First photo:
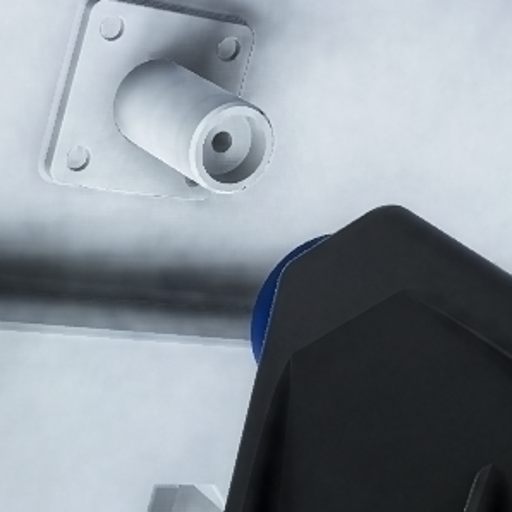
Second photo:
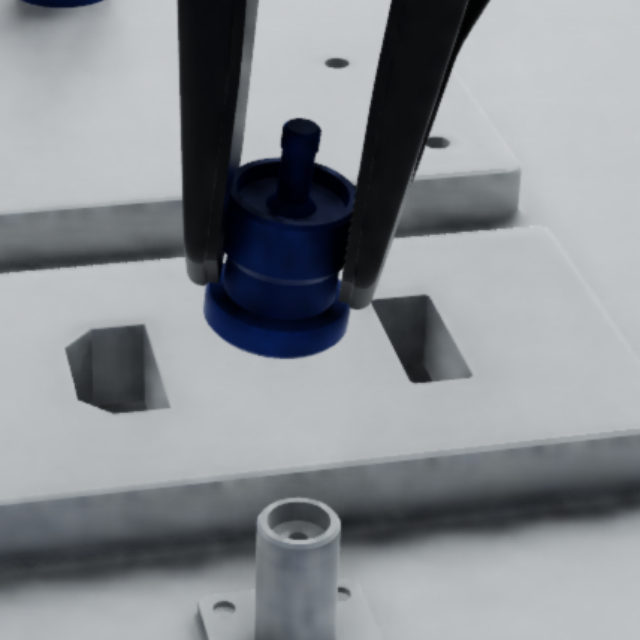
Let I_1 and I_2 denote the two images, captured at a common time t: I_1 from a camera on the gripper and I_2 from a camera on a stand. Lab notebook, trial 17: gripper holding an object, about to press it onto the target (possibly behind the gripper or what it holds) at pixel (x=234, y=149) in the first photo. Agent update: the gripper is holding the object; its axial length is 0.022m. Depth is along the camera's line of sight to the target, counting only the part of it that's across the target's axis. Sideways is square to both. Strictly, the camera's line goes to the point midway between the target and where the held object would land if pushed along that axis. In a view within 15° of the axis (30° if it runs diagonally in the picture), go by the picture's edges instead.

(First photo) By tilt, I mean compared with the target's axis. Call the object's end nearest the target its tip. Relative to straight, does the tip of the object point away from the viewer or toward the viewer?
away
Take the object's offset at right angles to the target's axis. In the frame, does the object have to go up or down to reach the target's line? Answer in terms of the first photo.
It has to go up in the frame.
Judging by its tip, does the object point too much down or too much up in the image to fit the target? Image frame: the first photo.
down
